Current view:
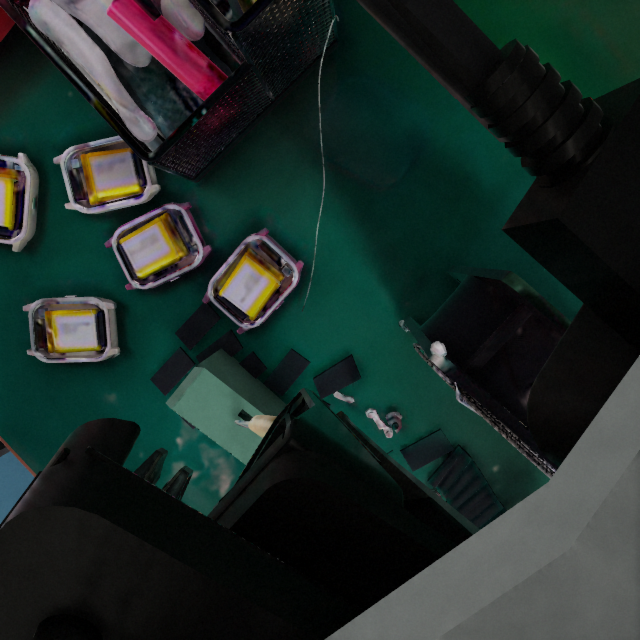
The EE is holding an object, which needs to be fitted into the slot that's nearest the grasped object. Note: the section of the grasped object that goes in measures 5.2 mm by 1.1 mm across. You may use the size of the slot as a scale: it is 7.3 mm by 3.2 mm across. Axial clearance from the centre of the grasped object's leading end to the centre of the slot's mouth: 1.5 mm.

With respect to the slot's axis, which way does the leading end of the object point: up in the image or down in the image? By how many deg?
down, 3°

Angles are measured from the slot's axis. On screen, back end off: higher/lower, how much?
Higher, 3°

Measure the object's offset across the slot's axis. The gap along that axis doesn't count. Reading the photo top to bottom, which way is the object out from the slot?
Toward the bottom

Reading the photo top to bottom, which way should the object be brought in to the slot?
Toward the top

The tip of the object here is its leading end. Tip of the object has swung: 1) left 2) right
1

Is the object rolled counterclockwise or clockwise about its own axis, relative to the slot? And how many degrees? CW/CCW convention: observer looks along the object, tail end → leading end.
counterclockwise, 2°

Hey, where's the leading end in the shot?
[237, 423]

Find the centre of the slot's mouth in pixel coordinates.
[246, 417]

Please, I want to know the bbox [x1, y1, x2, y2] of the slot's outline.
[237, 409, 255, 425]

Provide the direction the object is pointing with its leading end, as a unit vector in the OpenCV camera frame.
[-0.36, 0.13, 0.92]

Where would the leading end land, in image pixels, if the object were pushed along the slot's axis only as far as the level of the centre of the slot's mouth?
[236, 422]
